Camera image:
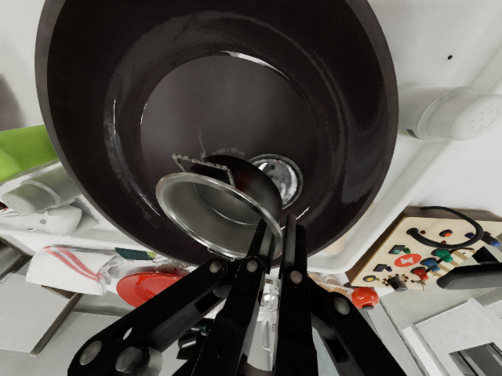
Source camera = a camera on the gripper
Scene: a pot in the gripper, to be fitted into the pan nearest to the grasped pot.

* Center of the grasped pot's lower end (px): (235, 195)
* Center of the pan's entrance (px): (221, 187)
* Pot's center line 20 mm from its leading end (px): (226, 211)
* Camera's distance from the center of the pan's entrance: 15.2 cm
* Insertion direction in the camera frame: [0.04, -0.53, 0.85]
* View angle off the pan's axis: 34°
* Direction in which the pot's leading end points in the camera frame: [0.33, -0.66, 0.67]
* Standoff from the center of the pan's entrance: 15 mm
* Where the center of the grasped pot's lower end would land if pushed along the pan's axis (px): (237, 186)

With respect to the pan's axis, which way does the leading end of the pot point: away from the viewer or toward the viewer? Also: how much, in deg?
17° toward

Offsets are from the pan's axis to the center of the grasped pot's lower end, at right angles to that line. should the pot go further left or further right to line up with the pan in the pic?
further left

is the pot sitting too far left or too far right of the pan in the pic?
too far right

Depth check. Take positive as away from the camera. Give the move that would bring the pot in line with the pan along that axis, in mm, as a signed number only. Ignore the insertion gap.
+7

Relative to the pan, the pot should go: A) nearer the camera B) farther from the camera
B
